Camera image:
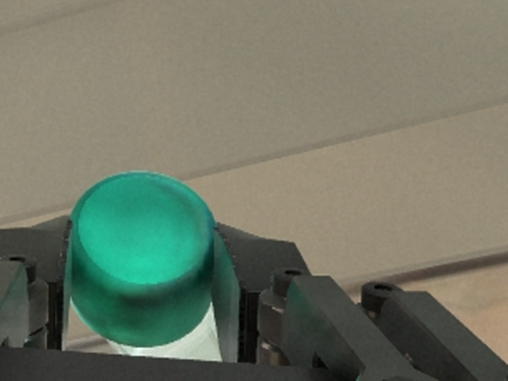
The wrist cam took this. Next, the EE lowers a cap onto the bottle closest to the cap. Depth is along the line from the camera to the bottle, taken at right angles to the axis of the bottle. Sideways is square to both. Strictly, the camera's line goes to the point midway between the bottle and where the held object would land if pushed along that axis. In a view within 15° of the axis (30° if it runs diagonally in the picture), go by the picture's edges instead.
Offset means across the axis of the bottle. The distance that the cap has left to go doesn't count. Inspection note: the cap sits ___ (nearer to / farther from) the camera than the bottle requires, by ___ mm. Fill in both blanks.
Farther from, 3.6 mm
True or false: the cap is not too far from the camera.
False
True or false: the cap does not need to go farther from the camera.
True
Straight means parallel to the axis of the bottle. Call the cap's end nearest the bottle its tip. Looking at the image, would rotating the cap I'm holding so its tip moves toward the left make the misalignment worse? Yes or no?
Yes
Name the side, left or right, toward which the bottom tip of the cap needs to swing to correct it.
right
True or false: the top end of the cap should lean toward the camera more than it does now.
False
